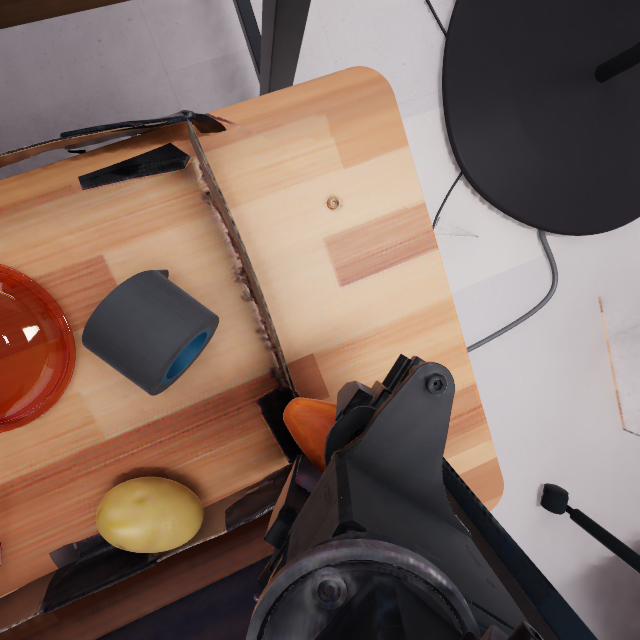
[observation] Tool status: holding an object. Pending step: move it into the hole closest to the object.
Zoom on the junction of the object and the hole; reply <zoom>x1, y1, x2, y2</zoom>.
<zoom>110, 260, 360, 510</zoom>
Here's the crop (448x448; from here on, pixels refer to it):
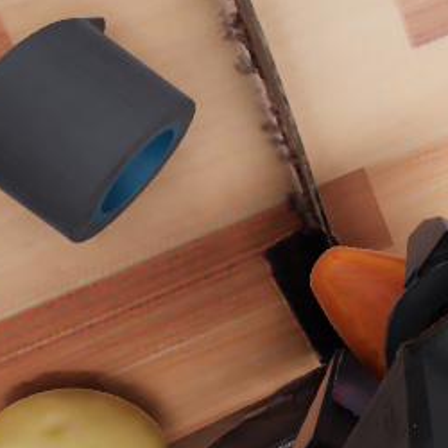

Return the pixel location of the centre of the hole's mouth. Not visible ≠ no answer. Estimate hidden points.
(139,171)

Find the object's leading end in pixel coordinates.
(316,261)

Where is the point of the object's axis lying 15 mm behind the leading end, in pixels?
(365,294)

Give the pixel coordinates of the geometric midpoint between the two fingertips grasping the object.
(408,318)

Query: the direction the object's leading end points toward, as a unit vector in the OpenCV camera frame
[-0.83, -0.55, 0.02]

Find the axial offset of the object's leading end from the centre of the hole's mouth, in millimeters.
50 mm

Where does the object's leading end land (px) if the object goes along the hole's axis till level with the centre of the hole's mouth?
(159,145)

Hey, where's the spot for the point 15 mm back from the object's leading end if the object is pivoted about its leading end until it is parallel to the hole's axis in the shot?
(363,296)

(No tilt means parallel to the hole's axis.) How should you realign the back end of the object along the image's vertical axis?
Tilt it down

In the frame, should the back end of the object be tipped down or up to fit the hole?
down

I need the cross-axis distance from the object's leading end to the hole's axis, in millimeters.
8 mm
